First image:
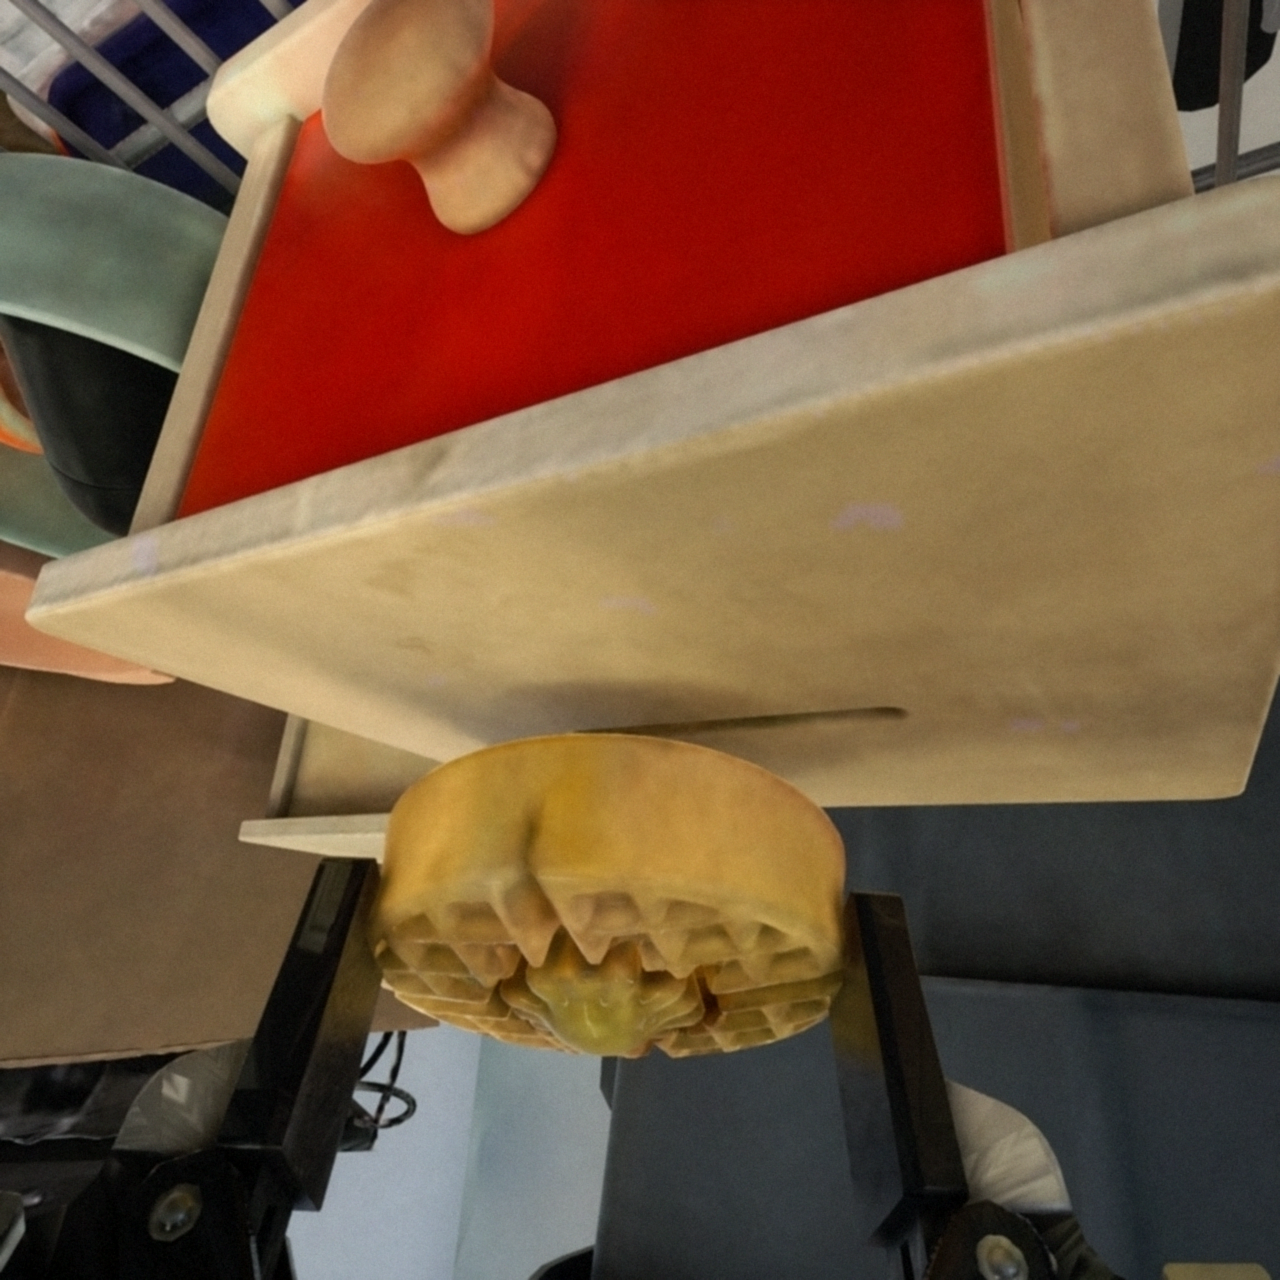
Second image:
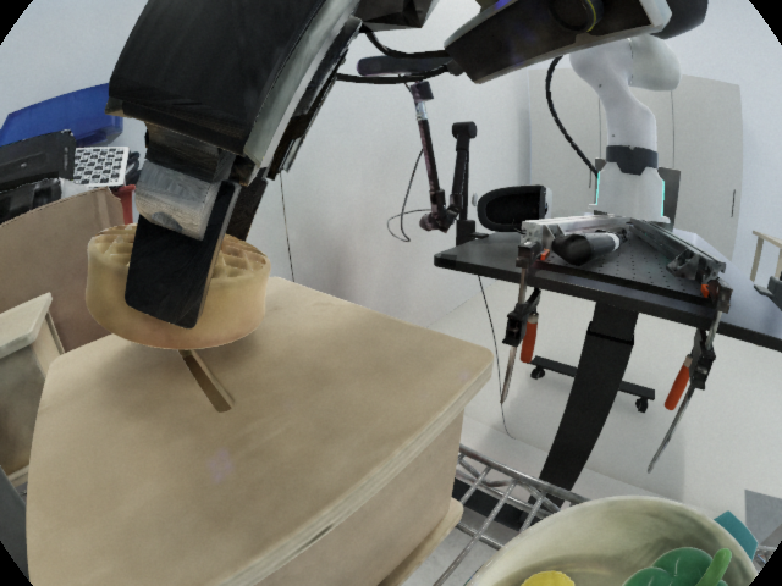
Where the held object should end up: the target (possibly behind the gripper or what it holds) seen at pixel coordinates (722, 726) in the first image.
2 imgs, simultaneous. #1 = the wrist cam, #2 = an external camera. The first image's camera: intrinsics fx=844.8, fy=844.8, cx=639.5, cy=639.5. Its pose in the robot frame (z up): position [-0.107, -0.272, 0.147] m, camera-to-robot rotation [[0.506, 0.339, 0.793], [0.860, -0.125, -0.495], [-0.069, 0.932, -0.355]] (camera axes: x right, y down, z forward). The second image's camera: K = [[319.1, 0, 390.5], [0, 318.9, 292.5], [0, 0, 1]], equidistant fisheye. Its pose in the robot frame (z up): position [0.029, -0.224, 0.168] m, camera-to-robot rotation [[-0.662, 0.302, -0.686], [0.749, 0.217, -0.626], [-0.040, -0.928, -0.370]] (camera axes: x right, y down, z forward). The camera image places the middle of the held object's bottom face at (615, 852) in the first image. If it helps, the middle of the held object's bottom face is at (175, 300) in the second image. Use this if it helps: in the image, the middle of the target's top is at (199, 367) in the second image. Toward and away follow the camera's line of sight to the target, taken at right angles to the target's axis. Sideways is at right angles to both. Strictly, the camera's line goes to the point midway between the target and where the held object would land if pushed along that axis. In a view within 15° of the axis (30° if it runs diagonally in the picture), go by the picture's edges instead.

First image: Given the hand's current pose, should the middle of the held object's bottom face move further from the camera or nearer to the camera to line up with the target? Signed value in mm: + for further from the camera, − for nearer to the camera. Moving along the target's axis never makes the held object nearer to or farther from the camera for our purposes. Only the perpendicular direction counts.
-7.9

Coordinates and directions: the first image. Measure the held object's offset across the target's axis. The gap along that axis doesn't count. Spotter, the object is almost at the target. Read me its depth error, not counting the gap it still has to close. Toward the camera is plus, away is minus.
-7.9 mm

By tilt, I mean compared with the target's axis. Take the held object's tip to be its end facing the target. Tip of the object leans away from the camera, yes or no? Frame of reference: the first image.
Yes

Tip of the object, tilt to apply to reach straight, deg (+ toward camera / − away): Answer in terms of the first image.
21°

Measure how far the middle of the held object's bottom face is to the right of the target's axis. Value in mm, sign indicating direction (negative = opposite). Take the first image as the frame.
-16.3

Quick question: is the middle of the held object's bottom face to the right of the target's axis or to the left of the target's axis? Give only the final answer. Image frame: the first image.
left

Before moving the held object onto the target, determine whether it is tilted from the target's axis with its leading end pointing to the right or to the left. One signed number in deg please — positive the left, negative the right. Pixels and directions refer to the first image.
1

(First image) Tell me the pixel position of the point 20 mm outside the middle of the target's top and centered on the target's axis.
(717, 850)

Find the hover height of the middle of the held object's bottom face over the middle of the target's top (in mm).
20.5 mm

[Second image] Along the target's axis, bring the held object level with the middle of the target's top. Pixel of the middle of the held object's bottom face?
(189, 347)

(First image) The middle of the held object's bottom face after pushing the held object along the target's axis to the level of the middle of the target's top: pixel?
(625, 732)
